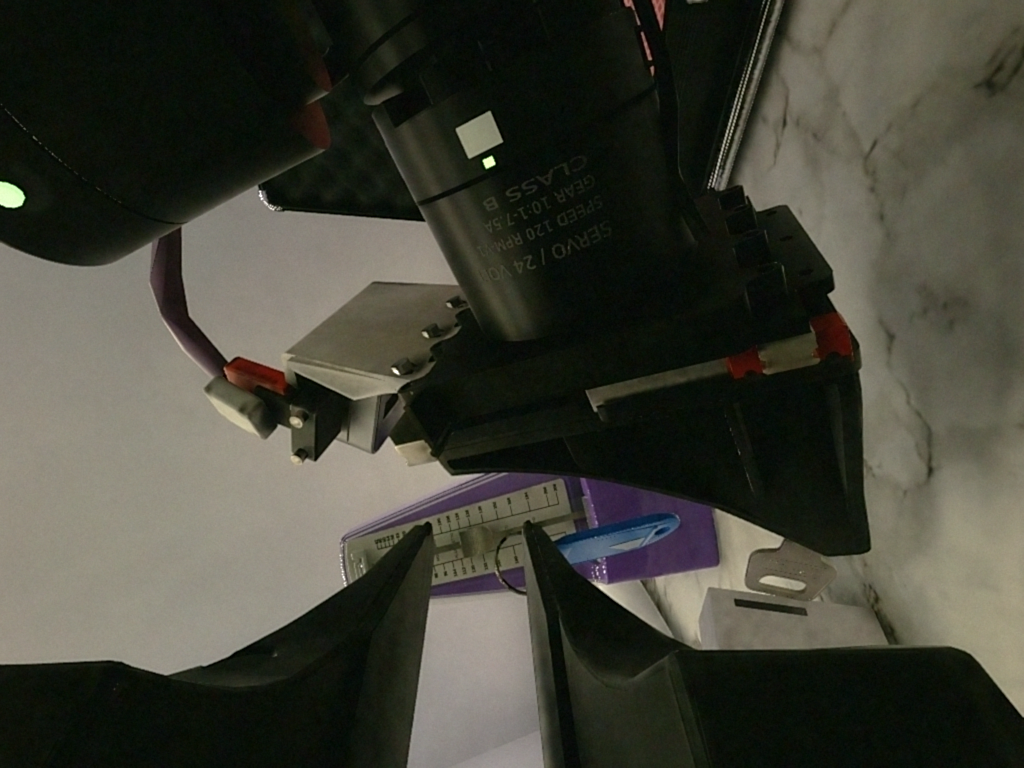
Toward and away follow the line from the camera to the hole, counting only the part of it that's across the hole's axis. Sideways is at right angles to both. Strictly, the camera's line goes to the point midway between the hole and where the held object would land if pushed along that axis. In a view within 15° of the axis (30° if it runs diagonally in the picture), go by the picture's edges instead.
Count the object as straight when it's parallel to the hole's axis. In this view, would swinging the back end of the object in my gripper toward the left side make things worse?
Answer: No
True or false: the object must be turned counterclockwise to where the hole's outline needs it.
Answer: True
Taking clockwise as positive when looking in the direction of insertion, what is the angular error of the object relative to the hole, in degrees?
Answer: 3°
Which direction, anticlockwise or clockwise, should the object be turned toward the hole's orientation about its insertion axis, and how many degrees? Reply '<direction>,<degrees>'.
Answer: anticlockwise,3
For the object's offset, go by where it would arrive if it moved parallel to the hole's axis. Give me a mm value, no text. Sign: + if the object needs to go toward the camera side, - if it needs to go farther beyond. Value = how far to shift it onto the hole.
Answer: -14.1
